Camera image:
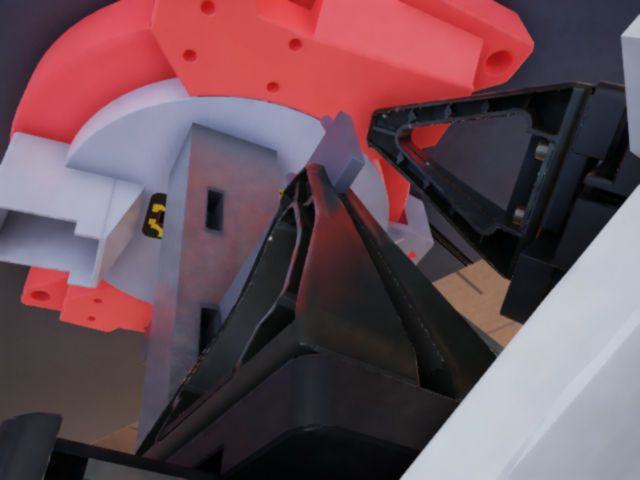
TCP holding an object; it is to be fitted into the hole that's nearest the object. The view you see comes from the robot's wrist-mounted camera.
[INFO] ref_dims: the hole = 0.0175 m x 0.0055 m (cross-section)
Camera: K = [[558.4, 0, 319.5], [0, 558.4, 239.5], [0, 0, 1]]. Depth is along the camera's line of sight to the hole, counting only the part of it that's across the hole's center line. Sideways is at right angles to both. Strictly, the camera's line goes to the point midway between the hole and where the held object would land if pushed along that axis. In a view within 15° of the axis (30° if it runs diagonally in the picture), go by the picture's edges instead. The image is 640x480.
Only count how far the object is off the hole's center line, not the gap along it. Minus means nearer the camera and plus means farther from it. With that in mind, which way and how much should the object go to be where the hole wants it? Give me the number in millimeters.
-3.6 mm
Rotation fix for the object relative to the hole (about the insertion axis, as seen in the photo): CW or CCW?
CCW
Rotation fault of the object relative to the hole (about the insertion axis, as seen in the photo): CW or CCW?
CW
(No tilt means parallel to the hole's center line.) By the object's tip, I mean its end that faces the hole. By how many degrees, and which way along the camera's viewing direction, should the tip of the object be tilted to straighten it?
22° away from the camera
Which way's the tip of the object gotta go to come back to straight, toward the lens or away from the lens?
Away
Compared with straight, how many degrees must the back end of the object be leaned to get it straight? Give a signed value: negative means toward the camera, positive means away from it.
-22°
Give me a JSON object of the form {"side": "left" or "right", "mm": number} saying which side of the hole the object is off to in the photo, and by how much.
{"side": "right", "mm": 1.8}
